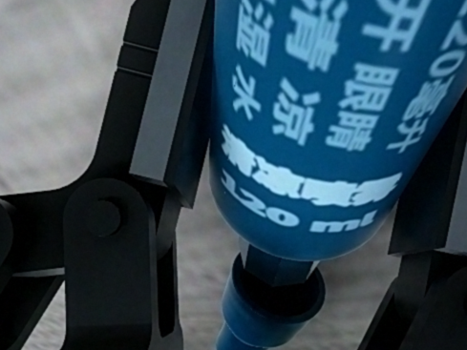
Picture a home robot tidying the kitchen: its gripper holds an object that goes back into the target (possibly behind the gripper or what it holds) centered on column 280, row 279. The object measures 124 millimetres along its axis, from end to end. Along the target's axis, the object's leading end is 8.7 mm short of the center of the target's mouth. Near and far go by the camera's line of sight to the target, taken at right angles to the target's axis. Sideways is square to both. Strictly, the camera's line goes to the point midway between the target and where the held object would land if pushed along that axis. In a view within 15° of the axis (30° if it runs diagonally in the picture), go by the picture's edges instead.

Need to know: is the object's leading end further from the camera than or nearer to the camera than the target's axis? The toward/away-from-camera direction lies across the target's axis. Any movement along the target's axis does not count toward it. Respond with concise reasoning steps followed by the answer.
Leading end at (279, 251), target at (280, 279)
Gap along the axis ≈ 8.7 mm
Pushed straight in, it lands at (268, 270)
Its miss has a component of 2.3 px further from the camera
Scale that way ≈ 2.7 px/mm
Offset = 2.3 / 2.7 = 0.9 mm
So: Further

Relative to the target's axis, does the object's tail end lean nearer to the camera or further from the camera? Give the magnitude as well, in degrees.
9° nearer

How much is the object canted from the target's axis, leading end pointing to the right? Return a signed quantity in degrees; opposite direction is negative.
7

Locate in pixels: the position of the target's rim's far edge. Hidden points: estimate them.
(295, 252)

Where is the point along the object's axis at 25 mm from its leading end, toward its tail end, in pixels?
(298, 188)

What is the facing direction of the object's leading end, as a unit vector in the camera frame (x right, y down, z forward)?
[-0.14, 0.50, 0.85]

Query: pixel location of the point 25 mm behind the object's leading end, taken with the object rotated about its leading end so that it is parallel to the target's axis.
(316, 184)

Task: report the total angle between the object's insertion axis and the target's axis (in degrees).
11
